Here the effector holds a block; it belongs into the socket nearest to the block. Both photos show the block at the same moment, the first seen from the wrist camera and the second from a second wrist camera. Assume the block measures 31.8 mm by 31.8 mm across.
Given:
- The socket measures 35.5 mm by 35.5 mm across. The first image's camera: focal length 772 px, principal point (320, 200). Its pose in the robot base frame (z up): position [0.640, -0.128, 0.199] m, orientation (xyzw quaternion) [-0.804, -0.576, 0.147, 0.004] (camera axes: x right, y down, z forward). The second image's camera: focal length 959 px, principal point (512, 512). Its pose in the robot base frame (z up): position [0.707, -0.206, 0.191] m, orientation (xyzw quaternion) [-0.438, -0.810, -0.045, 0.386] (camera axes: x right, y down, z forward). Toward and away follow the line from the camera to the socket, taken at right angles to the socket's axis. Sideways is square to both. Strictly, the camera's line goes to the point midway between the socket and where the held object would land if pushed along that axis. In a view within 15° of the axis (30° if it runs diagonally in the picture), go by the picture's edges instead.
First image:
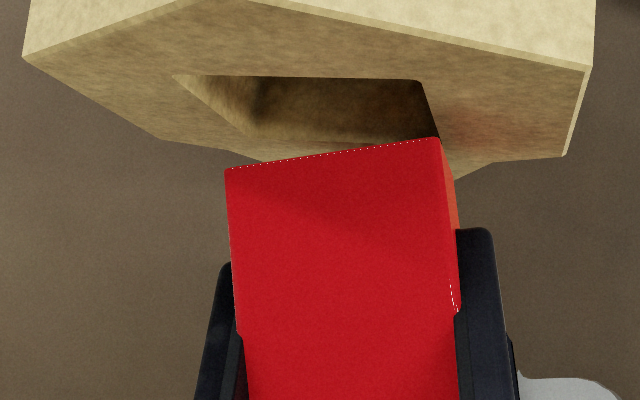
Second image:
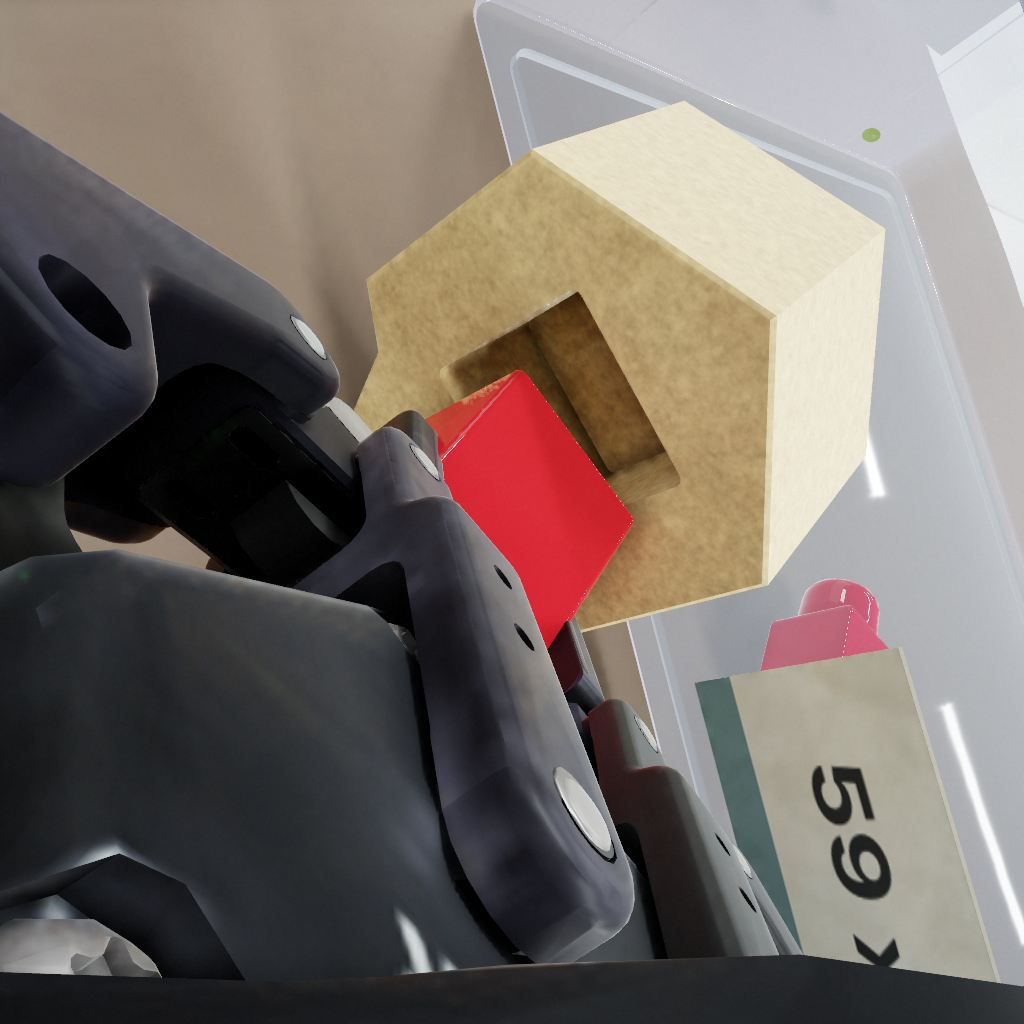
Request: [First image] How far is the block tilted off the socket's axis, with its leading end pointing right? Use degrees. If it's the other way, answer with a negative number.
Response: -12

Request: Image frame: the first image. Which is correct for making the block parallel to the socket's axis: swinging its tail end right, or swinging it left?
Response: left

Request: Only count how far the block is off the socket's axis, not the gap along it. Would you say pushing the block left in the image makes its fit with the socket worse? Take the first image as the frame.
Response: No

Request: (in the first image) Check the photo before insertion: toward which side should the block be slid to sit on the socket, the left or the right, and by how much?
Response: The left, 5 mm

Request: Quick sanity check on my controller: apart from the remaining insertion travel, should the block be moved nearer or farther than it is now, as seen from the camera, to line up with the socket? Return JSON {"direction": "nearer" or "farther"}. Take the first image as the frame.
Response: {"direction": "nearer"}
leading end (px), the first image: (347, 171)
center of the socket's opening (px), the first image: (319, 113)
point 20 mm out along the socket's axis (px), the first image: (306, 240)
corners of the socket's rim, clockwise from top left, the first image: (167, 74), (420, 79), (442, 146), (249, 138)
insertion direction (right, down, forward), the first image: [0.10, -0.98, 0.16]
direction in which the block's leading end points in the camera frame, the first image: [-0.10, -0.98, 0.16]
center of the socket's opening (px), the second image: (552, 424)
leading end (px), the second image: (516, 473)
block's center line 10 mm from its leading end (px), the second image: (487, 509)
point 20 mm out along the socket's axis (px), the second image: (484, 472)
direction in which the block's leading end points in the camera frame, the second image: [0.48, -0.61, 0.63]
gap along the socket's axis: 8 mm
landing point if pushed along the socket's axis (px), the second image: (540, 455)
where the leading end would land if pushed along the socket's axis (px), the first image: (352, 125)
